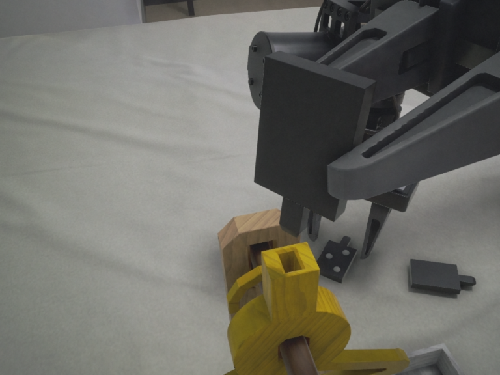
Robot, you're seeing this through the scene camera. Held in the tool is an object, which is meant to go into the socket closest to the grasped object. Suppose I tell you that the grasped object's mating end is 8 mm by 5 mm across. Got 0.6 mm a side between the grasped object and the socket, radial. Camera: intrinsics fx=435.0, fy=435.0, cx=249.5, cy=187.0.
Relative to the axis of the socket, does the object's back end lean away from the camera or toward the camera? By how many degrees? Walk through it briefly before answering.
If it were straight, the object would be seen about 44° from end-on
It's seen about 49° from end-on
Its back end leans 49 - 44 = 5° away from the camera, so its leading end points toward the camera
Answer: Away, 5°

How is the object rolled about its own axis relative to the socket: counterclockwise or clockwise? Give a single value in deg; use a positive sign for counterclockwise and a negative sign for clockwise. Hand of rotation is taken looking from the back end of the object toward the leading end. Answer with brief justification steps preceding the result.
Across its leading end, its midline runs from (283, 227) to (300, 236)
Matched to the socket, that would run from (288, 225) to (295, 239)
So it's rolled about 38° counterclockwise
Answer: 38

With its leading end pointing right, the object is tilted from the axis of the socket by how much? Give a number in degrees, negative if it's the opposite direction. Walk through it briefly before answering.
Leading end at (291, 232)
50 mm back along its center line: (314, 93)
If it were straight, that would be at (294, 98)
The difference has a component of 20.6 px right
At about 3.79 px/mm, that's 20.6 / 3.79 = 5.4 mm
Its back end leans asin(5.4 / 50) = 6° that way, so its leading end points left
Answer: -6

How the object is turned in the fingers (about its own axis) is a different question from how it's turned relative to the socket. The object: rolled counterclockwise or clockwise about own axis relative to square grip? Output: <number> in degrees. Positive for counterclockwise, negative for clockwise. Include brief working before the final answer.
Across its leading end, its midline runs from (283, 227) to (300, 236)
Square in the fingers, that would run from (285, 226) to (297, 238)
So it's rolled about 21° counterclockwise
Answer: 21

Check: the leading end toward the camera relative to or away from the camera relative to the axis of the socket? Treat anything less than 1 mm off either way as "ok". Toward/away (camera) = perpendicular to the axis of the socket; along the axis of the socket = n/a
Toward

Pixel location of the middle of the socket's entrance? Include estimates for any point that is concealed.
(289, 259)

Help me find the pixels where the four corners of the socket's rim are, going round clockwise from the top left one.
(276, 251), (294, 247), (303, 268), (284, 272)

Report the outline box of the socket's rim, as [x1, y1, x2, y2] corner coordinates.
[276, 247, 303, 272]

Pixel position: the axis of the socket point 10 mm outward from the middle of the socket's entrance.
(290, 240)

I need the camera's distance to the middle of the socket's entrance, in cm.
16.0 cm

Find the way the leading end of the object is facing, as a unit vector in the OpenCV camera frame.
[-0.07, 0.81, 0.58]

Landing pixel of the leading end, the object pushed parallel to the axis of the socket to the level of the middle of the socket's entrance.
(291, 263)
